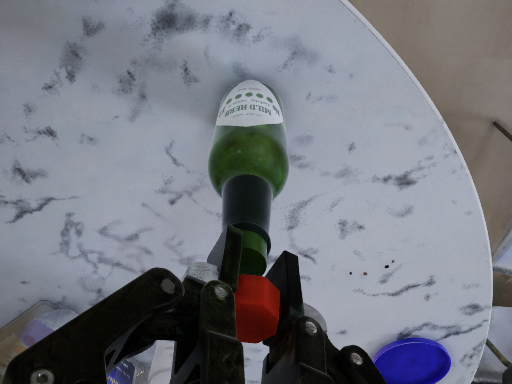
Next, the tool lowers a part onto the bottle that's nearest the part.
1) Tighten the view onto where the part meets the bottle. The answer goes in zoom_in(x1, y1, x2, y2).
zoom_in(160, 210, 300, 350)
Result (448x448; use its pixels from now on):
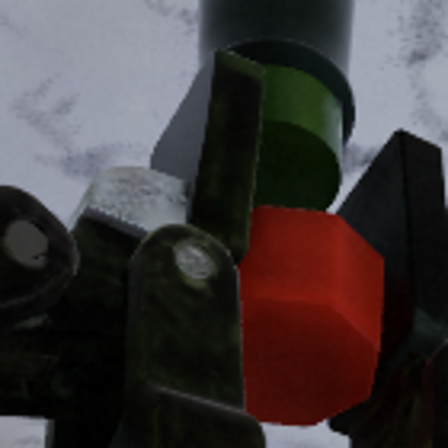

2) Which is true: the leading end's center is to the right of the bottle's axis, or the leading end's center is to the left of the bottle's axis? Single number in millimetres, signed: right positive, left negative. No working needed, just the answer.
+3

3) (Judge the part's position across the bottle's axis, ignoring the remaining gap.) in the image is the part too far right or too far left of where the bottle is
too far right

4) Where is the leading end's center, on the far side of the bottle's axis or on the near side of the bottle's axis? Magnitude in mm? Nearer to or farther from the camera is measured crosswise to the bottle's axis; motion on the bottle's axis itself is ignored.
Far side, 2 mm

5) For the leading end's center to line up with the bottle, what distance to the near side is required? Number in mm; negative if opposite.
+2

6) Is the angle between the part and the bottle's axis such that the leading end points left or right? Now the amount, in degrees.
Right, 1°
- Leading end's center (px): (287, 275)
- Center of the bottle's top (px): (267, 177)
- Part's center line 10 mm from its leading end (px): (284, 337)
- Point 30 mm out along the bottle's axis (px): (258, 352)
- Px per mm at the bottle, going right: 7.4
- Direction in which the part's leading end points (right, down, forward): [0.03, -0.53, 0.84]
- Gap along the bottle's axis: 16 mm
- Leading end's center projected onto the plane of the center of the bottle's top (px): (290, 189)
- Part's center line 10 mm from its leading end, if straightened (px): (285, 337)
